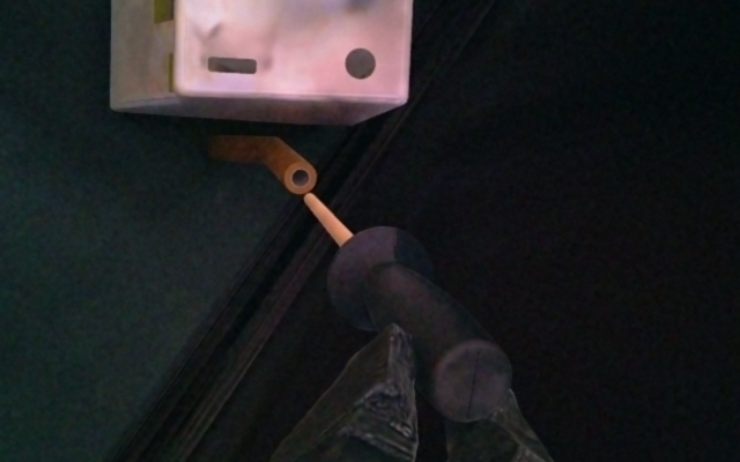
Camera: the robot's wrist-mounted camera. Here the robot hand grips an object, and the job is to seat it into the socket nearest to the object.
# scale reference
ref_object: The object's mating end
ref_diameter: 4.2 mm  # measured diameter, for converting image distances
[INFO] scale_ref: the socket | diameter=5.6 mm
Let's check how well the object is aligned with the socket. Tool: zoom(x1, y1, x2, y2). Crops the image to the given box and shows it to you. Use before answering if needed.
zoom(270, 130, 390, 250)
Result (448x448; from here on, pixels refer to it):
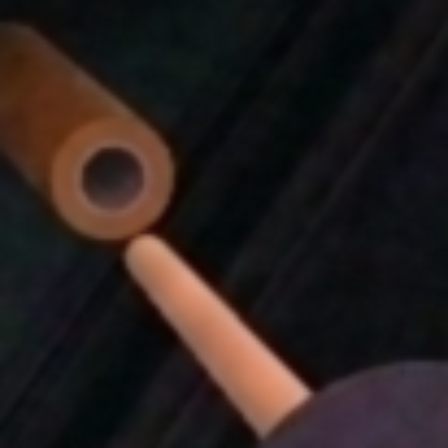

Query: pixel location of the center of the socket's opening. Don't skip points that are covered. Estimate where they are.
[112, 178]

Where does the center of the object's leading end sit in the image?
[144, 254]

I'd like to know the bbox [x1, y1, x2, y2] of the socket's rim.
[80, 146, 144, 210]

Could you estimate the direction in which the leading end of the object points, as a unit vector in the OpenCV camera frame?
[-0.27, -0.26, 0.93]

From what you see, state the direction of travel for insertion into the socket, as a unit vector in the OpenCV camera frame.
[-0.28, -0.26, 0.92]

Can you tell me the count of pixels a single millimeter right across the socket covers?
11.5

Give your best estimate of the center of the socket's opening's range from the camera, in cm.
25.9 cm

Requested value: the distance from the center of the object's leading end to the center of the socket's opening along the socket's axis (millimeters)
10.5 mm

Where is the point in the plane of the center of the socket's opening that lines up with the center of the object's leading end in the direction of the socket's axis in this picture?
[118, 227]

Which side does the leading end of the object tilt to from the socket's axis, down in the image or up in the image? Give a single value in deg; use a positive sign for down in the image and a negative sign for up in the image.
0

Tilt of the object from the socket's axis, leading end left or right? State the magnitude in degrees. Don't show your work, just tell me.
Right, 1 degree

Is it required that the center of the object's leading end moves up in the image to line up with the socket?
Yes
